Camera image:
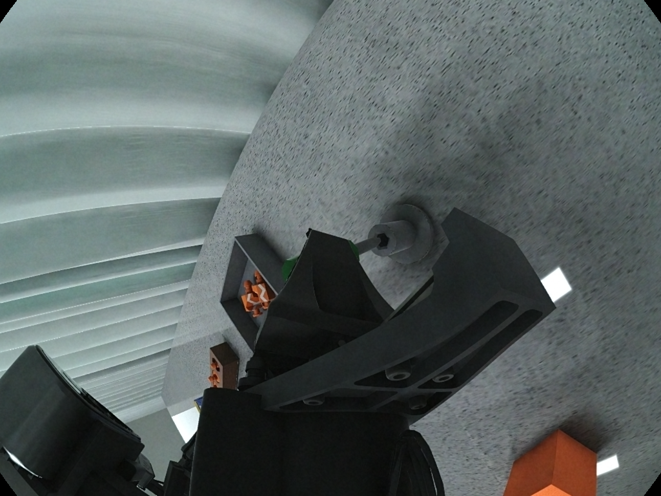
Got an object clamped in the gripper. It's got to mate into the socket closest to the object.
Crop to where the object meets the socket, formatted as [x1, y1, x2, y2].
[320, 210, 420, 310]
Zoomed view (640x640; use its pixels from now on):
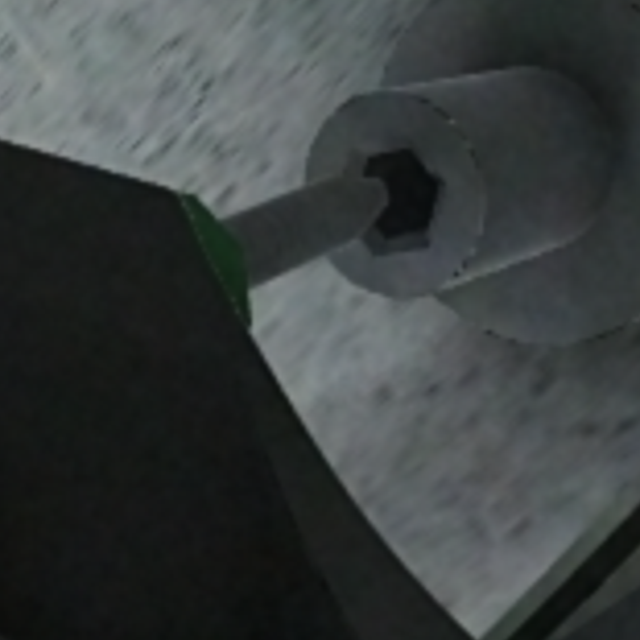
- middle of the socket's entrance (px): (390, 195)
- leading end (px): (377, 193)
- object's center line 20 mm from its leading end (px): (259, 244)
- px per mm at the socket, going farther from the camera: 8.2
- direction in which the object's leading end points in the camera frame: [0.68, -0.26, 0.69]
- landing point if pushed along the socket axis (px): (404, 186)
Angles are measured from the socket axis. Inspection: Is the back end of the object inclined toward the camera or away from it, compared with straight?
The back end is inclined 4° away from the camera.
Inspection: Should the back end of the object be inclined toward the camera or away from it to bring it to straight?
The back end should be inclined 4° toward the camera.
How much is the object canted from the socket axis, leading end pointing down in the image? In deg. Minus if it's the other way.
-5
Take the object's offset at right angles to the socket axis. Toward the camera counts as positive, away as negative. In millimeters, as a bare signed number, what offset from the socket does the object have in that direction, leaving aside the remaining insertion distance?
2
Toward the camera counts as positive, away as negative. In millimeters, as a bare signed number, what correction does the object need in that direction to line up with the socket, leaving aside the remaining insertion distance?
-2
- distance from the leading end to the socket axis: 2 mm
